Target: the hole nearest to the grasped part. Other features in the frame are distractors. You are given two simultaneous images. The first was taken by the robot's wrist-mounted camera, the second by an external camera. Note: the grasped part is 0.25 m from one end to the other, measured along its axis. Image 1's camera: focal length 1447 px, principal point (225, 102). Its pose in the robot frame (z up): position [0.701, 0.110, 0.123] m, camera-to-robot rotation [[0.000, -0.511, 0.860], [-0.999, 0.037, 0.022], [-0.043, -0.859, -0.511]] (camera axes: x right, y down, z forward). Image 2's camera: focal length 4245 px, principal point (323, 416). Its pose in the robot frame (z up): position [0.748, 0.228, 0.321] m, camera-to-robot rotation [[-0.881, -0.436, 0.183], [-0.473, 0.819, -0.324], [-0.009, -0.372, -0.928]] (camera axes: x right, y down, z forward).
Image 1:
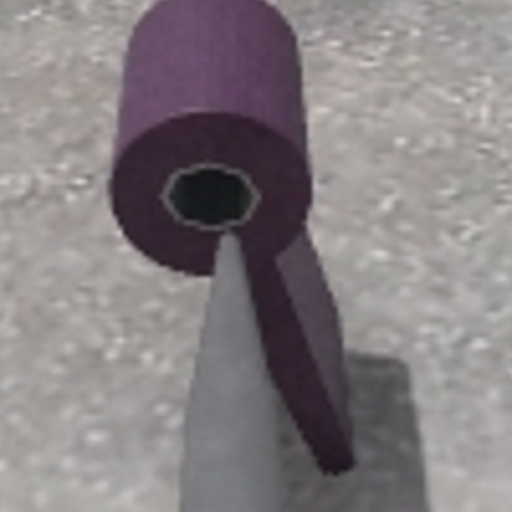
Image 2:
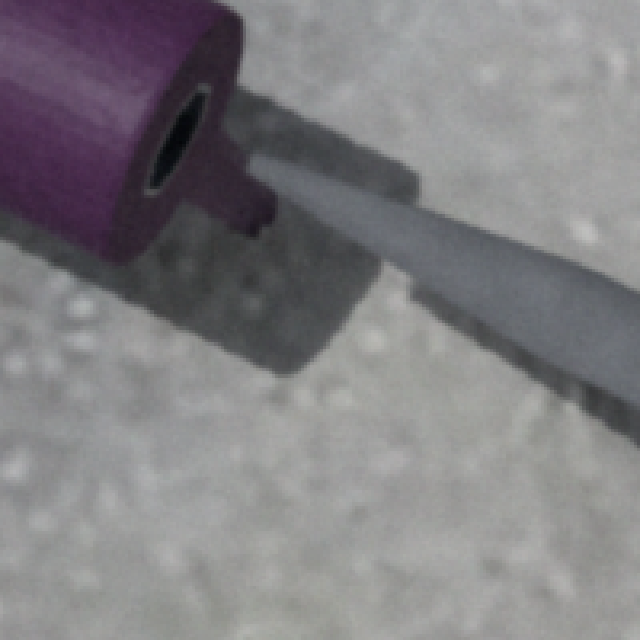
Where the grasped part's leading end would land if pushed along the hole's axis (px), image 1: (229, 211)
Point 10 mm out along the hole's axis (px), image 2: (297, 198)
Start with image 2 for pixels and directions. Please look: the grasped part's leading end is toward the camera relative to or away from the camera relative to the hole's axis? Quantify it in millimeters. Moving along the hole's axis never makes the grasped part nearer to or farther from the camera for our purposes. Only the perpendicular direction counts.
Away, 2 mm
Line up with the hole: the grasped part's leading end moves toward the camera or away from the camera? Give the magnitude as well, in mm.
Toward, 2 mm
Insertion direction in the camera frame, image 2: [-0.88, -0.44, 0.18]
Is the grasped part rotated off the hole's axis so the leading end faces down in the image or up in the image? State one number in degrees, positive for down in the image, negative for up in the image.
0
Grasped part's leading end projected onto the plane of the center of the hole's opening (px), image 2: (190, 131)
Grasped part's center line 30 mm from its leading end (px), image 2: (616, 339)
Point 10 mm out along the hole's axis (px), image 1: (209, 256)
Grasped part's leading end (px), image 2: (252, 161)
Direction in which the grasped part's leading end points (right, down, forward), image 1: [0.00, -0.52, 0.86]
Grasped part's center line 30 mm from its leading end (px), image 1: (230, 461)
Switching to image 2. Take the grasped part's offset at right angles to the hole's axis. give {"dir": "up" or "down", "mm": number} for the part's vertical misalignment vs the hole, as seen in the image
{"dir": "up", "mm": 1}
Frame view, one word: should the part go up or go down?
down
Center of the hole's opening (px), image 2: (178, 140)
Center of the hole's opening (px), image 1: (210, 197)
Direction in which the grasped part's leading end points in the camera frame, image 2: [-0.88, -0.44, 0.18]
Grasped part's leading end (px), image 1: (229, 241)
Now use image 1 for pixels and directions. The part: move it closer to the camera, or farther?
Closer
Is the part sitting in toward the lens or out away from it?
out
